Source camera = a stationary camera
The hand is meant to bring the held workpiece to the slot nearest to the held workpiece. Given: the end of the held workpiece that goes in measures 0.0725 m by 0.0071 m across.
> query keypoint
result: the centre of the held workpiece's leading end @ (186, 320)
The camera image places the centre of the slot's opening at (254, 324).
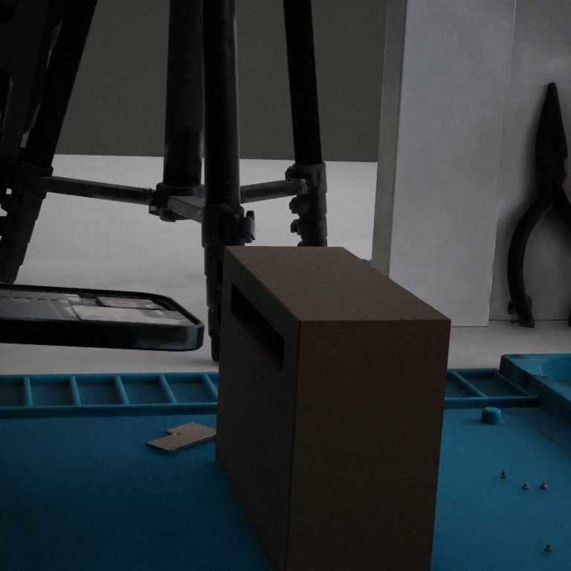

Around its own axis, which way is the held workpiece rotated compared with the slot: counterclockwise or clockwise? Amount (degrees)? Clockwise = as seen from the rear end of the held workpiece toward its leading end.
5 degrees counterclockwise
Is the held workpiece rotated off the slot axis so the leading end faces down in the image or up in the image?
Down
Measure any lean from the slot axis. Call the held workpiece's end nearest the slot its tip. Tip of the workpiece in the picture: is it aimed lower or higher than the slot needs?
lower
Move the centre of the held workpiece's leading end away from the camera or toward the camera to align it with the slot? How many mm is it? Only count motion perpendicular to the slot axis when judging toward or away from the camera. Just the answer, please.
2.4 mm away
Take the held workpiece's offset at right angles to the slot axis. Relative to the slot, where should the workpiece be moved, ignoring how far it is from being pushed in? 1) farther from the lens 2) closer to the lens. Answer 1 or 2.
1
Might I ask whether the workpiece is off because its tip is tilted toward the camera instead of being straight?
No
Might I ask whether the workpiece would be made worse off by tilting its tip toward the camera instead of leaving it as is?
No
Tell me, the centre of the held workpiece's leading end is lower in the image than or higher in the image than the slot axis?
Higher
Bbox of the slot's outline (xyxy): [230, 282, 284, 375]
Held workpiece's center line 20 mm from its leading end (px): (121, 317)
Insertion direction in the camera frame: [0.97, 0.00, 0.24]
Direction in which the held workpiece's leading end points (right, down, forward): [0.96, 0.06, 0.28]
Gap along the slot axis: 21.8 mm
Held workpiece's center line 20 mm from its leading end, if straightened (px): (121, 321)
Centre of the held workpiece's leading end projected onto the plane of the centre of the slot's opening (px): (256, 320)
